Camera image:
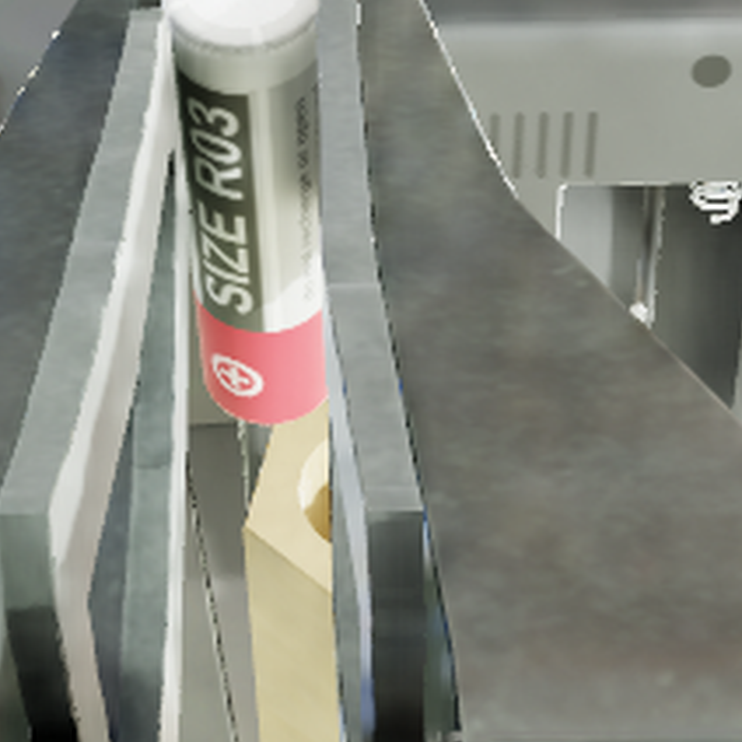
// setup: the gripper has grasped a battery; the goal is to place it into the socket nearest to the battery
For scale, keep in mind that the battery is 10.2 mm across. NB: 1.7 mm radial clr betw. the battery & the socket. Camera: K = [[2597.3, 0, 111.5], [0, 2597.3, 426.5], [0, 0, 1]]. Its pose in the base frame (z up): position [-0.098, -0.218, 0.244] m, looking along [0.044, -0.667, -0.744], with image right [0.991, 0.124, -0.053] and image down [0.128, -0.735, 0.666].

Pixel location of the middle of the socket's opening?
[383, 488]

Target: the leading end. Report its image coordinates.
[271, 380]

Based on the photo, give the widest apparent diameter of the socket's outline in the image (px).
168

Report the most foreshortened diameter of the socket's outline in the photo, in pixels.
138

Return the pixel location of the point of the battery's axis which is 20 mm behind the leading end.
[260, 221]

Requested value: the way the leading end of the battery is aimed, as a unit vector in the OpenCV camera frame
[0.09, 0.54, 0.84]

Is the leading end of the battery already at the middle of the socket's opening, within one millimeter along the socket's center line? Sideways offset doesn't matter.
no

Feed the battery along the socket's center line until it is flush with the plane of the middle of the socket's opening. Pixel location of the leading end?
[278, 498]

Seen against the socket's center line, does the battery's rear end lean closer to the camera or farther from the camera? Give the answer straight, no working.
closer

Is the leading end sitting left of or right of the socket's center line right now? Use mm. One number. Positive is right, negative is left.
-8.5

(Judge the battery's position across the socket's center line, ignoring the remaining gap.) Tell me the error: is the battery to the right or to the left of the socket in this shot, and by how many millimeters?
To the left, 8.5 millimeters

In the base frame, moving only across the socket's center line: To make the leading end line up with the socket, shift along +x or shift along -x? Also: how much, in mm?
8.3 mm +x

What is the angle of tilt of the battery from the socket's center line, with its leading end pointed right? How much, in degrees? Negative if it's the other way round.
0

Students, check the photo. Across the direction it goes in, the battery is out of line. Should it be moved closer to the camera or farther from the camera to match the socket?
Farther

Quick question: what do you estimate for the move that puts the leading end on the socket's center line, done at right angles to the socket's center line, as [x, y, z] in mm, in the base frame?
[8.3, 1.9, -0.7]

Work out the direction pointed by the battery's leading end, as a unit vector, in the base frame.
[0.20, -0.94, -0.26]

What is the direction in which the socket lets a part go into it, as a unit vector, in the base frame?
[0.19, -0.95, -0.23]

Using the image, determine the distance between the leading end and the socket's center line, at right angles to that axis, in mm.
8.6
